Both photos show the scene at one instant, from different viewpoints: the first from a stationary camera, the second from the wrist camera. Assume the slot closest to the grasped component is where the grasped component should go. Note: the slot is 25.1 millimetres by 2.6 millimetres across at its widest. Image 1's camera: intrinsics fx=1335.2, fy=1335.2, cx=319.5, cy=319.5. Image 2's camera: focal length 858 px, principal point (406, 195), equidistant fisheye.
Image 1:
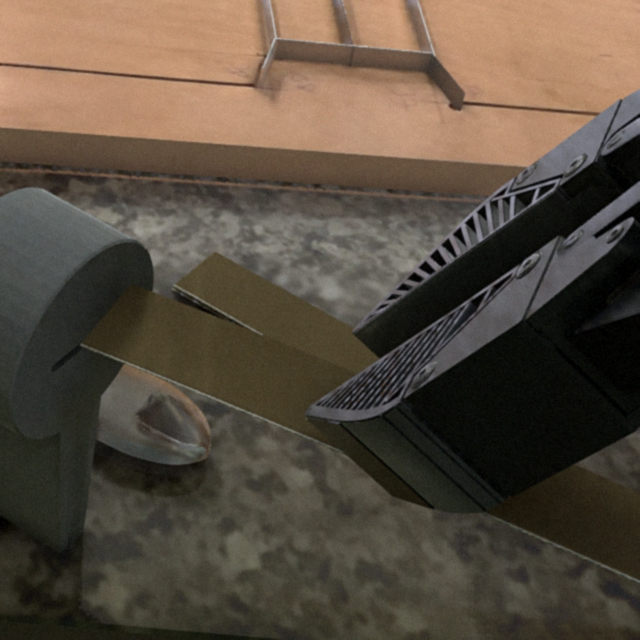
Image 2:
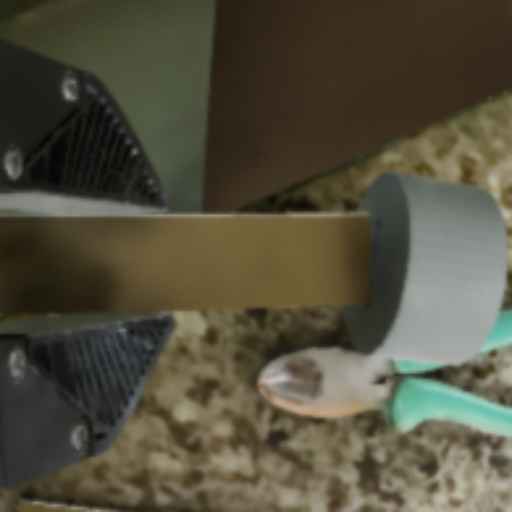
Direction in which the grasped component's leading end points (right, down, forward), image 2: [0.93, 0.00, 0.37]
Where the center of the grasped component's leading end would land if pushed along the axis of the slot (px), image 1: (87, 303)
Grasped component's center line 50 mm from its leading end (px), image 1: (309, 399)
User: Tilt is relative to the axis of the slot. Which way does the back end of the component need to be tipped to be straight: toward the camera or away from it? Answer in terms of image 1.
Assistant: The back end needs to be tipped toward the camera.
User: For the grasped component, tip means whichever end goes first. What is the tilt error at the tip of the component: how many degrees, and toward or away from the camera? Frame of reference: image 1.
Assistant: 6° toward the camera
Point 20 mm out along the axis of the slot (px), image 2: (304, 253)
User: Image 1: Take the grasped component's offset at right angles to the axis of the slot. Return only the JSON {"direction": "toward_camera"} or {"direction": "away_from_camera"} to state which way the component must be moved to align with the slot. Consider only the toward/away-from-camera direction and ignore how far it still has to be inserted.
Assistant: {"direction": "away_from_camera"}
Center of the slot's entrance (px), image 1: (86, 341)
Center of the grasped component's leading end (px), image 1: (106, 314)
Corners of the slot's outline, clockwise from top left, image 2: (377, 219), (380, 219), (369, 307), (366, 307)
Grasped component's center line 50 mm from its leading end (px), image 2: (179, 262)
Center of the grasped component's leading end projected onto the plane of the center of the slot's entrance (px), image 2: (389, 261)
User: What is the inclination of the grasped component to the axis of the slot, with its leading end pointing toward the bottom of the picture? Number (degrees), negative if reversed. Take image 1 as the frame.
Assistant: 7
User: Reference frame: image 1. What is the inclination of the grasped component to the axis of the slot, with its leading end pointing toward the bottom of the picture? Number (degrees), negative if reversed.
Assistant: 7
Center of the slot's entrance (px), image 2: (373, 262)
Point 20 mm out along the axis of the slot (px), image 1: (156, 382)
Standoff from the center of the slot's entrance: 5 mm
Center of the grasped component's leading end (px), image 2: (370, 258)
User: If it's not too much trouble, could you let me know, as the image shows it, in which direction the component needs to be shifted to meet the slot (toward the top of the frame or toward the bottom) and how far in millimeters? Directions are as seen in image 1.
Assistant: Toward the bottom of the frame, 8 mm
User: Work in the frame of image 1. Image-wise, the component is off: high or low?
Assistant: High
